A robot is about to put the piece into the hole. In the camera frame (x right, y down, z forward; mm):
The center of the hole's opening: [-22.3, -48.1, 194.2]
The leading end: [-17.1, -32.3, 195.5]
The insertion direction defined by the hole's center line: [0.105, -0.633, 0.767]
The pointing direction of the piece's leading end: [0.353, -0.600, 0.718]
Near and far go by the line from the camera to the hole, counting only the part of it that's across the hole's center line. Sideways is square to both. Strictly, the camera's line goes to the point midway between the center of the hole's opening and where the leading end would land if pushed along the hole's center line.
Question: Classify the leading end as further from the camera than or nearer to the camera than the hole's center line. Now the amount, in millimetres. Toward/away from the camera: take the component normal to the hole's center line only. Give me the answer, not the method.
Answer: Further, 10 mm
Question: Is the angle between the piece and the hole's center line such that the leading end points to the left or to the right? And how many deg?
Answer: Right, 13°
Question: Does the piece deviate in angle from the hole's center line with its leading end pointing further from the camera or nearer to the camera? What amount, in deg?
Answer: Nearer, 6°
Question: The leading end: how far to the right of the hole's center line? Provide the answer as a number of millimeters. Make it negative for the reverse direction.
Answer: +11
